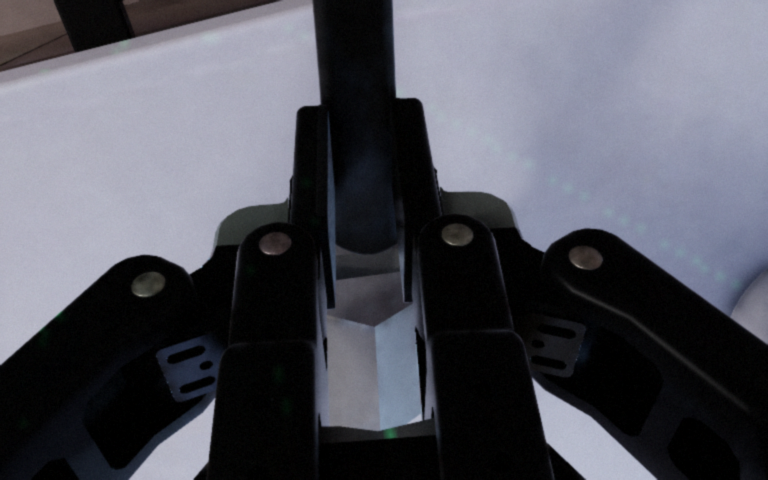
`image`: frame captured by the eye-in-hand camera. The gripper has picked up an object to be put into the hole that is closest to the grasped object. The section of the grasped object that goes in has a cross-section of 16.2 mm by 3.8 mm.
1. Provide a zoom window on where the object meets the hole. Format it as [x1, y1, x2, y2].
[170, 10, 480, 320]
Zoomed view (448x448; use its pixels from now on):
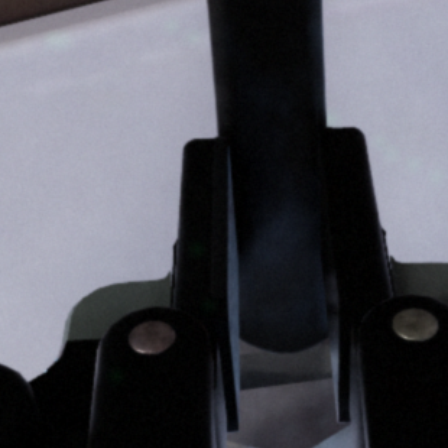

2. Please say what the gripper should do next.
Roll the object 11 degrees counterclockwise, as seen from its back end. Then slide it straight in.

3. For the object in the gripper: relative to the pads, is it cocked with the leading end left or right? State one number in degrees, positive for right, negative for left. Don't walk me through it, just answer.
0

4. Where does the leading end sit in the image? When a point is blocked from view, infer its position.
[284, 350]

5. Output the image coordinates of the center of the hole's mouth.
[276, 367]

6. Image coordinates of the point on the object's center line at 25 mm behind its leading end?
[277, 221]

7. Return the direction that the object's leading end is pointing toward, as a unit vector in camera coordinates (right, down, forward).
[0.02, 0.78, 0.63]

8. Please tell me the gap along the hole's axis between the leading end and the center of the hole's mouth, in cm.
0.2

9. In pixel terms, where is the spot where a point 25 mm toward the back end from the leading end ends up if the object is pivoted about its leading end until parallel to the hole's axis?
[276, 220]

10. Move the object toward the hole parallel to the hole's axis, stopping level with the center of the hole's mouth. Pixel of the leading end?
[285, 360]
